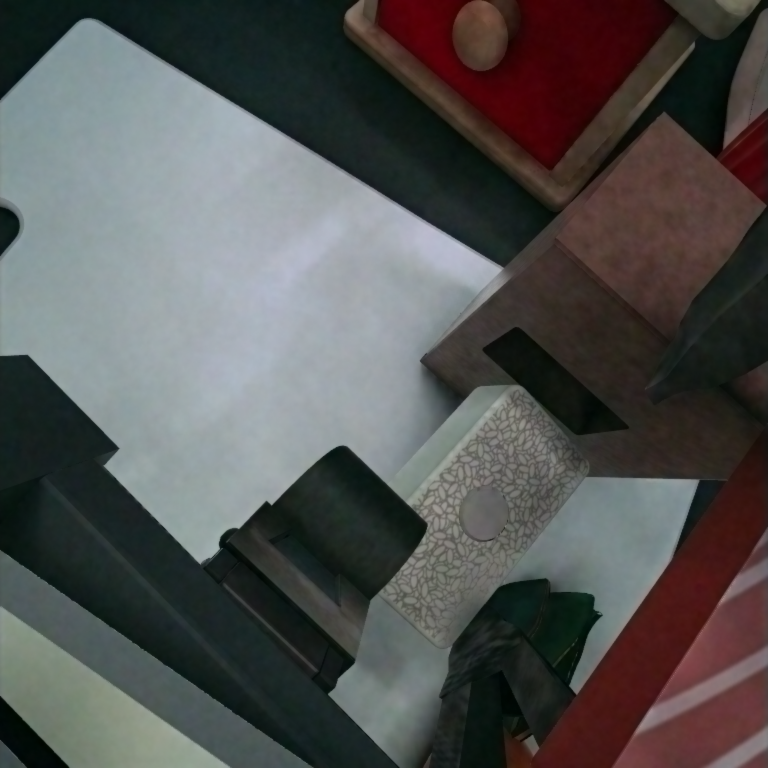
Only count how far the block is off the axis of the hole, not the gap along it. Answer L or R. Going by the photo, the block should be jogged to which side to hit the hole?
L

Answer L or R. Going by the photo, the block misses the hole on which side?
R

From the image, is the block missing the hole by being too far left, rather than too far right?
No

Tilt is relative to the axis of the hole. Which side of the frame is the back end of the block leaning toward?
Left

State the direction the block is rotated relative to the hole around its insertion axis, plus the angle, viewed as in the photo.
clockwise, 11°

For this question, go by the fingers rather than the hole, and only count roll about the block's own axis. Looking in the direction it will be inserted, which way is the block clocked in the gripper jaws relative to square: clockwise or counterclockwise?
Clockwise

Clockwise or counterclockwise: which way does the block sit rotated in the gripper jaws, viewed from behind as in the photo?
Clockwise

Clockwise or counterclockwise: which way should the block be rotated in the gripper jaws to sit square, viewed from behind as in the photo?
Counterclockwise

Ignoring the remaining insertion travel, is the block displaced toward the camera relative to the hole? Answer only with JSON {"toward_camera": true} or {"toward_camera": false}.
{"toward_camera": false}

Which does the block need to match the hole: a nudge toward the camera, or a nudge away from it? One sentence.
It needs a nudge toward the camera.

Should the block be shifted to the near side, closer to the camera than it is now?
Yes
